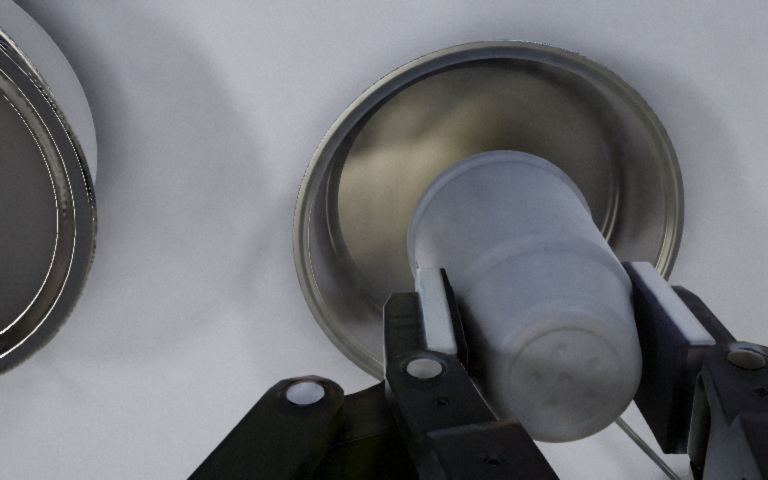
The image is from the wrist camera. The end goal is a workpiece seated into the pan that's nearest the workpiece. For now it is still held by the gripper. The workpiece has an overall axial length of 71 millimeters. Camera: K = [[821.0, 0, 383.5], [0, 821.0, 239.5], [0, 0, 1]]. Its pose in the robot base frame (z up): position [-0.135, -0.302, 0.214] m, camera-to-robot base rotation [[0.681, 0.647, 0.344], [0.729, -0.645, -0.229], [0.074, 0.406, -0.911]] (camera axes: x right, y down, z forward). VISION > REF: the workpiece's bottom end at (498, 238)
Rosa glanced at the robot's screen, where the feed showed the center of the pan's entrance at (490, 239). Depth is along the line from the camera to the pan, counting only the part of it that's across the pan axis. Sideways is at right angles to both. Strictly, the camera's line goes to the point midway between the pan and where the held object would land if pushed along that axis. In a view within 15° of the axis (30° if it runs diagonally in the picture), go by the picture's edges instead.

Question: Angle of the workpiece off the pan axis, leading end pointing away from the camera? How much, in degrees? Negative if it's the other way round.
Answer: 5
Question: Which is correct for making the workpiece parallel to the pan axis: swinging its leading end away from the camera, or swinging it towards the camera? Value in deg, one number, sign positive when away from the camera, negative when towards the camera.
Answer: -5
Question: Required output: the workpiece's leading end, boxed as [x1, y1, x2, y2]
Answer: [407, 149, 588, 321]
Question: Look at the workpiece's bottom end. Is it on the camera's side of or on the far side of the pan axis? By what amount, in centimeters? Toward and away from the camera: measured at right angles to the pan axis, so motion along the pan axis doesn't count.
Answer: 0.03 cm to the camera's side
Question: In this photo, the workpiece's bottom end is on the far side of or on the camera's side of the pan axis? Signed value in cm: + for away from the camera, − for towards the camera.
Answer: -0.03
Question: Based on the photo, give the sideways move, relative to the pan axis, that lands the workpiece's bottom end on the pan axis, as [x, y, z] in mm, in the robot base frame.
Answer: [-0.2, -1.8, 0.0]
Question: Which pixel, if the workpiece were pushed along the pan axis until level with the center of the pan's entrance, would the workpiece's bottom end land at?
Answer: (496, 235)
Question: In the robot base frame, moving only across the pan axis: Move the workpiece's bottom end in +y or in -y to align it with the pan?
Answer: -y
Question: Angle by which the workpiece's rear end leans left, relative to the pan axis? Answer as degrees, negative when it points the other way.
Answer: 0
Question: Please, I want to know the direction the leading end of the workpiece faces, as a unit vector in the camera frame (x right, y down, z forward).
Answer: [-0.03, -0.34, 0.94]
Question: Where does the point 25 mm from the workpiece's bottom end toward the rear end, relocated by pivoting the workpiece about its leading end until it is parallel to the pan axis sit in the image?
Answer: (520, 283)
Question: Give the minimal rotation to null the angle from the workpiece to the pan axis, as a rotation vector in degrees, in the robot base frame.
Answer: [1, 5, 0]
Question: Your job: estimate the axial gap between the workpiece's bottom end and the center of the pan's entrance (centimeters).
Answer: 0.19
